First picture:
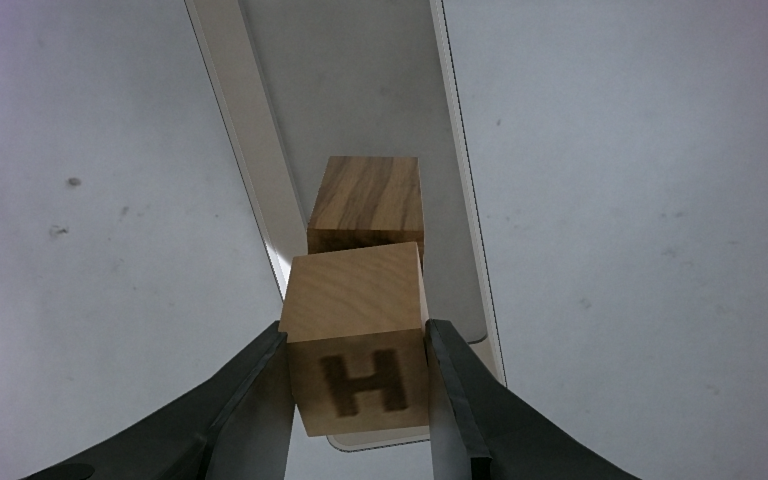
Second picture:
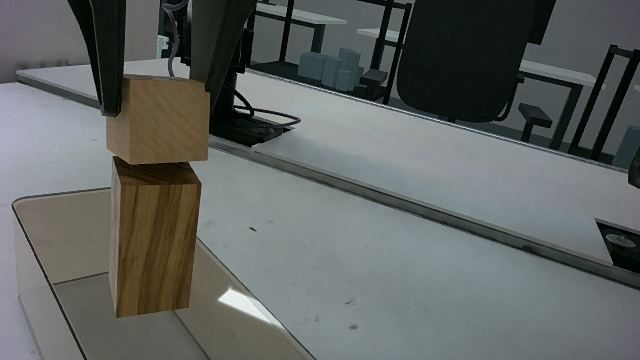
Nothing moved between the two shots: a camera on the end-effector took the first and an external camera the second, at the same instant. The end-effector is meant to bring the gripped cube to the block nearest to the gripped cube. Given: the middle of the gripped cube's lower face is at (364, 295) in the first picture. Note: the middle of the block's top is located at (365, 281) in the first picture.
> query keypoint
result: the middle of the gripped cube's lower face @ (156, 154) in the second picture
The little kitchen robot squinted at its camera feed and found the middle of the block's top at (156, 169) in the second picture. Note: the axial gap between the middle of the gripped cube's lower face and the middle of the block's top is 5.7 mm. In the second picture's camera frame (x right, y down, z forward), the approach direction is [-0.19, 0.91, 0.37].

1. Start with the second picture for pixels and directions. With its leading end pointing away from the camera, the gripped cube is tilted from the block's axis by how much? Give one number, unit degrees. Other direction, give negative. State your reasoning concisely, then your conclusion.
If it were straight, the gripped cube would be seen about 69° from end-on
It's seen about 78° from end-on
Its back end leans 78 - 69 = 9° away from the camera, so its leading end points towards the camera
So: -9
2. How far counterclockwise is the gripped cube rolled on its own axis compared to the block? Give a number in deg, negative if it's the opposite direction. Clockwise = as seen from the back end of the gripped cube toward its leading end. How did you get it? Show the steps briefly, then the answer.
Across its leading end, its midline runs from (117, 156) to (192, 153)
Matched to the block, that would run from (115, 155) to (194, 154)
So it's rolled about 9° counterclockwise
So: 9
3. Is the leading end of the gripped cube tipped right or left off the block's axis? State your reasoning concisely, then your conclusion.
Leading end at (156, 154)
20 mm back along its center line: (157, 103)
If it were straight, that would be at (159, 105)
The difference has a component of 2.7 px left
At about 2.8 px/mm, that's 2.7 / 2.8 = 1.0 mm
Its back end leans asin(1.0 / 20) = 3° that way, so its leading end points right
So: right
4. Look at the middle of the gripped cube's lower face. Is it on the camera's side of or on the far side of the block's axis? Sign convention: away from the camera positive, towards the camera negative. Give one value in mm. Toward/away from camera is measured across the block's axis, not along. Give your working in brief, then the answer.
The second picture: leading end at (156, 154), block at (156, 169)
The first picture: leading end at (364, 295), block at (365, 281)
Let g be the gap along the axis, d the offset away from the second picture's camera, and s the offset to the right in the second picture
s ≈ -0.2 mm
In the second picture it looks 5.6 mm out along the axis: 0.92 g + 0.39 d = 5.6
In the first picture it looks 3.5 mm out along the axis: 0.49 g + 0.87 d - 0.1 s = 3.5
Solving: g = 5.8 mm, d = 0.8 mm
So: 0.8
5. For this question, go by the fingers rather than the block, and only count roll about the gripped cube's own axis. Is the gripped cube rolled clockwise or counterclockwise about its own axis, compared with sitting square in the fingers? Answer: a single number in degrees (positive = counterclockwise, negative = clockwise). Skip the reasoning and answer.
9
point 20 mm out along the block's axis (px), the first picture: (361, 324)
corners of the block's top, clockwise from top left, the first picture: (305, 228), (425, 230), (421, 331), (310, 329)
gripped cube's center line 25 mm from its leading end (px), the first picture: (361, 371)
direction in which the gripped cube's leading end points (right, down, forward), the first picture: [0.01, -0.58, 0.82]
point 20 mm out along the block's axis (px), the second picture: (159, 120)
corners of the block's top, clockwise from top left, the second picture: (111, 155), (185, 155), (202, 184), (120, 185)
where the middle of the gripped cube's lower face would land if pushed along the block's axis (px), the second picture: (155, 168)
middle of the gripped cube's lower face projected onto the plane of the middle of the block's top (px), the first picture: (366, 284)
